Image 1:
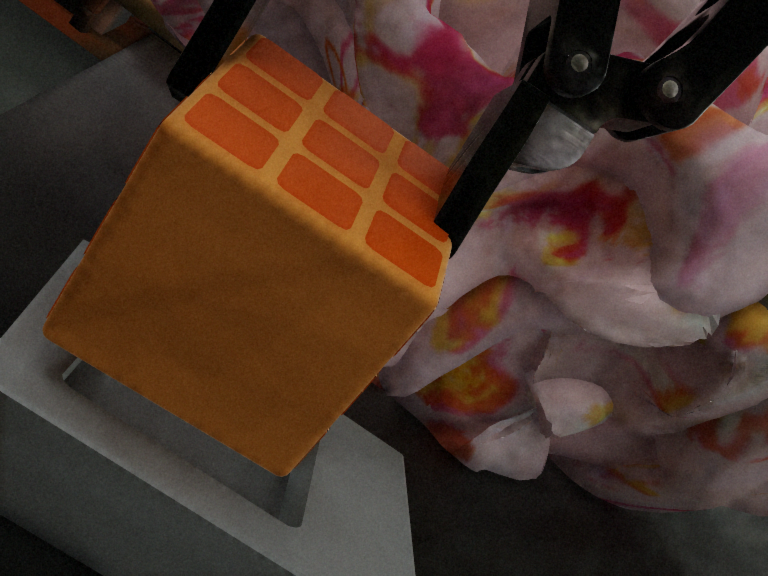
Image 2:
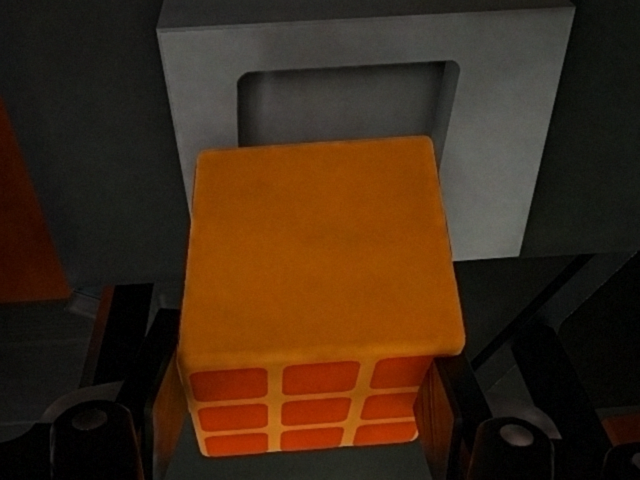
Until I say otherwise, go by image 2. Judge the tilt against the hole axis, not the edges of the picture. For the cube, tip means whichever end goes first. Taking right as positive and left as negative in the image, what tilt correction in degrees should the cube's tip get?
-3.2°

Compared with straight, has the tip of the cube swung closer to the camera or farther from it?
closer

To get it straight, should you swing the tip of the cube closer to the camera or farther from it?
farther

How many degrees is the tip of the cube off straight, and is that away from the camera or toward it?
14.4°, toward the camera

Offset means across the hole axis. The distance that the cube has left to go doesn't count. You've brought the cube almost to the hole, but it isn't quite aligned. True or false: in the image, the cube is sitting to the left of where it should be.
True

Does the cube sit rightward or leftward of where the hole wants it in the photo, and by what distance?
Leftward, 10.9 mm

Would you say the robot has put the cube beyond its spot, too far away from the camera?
Yes
